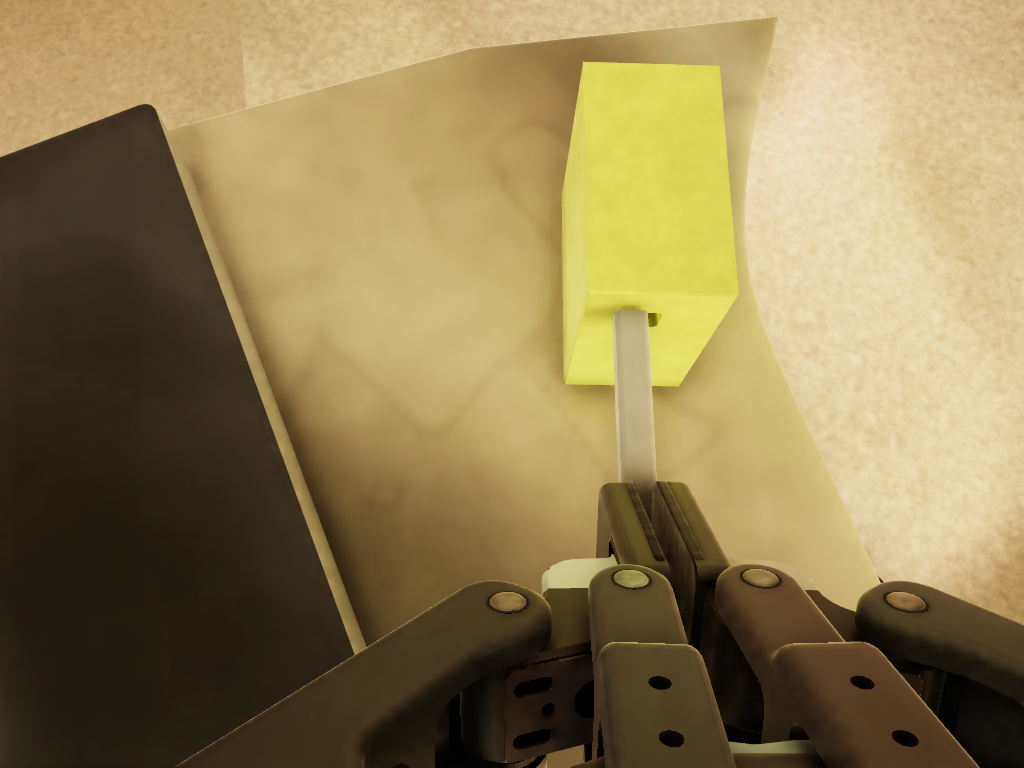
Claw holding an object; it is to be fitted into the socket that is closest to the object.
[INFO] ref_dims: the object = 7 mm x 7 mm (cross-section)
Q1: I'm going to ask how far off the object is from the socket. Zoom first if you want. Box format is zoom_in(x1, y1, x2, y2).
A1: zoom_in(530, 280, 710, 460)
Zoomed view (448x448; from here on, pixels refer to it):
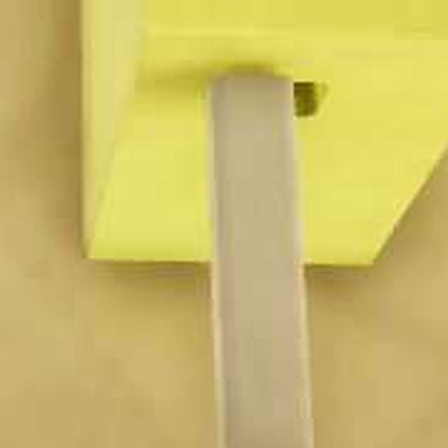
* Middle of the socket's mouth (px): [279, 99]
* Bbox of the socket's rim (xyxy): [229, 80, 331, 117]
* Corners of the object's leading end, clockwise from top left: [212, 74], [295, 74], [283, 109], [203, 108]
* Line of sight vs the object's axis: 65°
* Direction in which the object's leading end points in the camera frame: [0.01, -0.94, 0.35]
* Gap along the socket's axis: 1 mm
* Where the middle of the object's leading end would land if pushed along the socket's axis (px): [247, 76]
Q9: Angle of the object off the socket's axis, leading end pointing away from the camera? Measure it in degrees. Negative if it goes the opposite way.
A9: 1
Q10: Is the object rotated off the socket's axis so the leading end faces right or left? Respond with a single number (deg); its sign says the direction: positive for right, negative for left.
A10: 0
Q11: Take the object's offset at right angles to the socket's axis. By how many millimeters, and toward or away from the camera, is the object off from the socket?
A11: 5 mm toward the camera.
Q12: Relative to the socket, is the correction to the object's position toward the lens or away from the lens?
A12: Away from the lens
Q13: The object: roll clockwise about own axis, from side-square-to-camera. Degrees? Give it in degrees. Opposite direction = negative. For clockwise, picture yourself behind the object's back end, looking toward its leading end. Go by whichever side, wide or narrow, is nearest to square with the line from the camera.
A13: 9
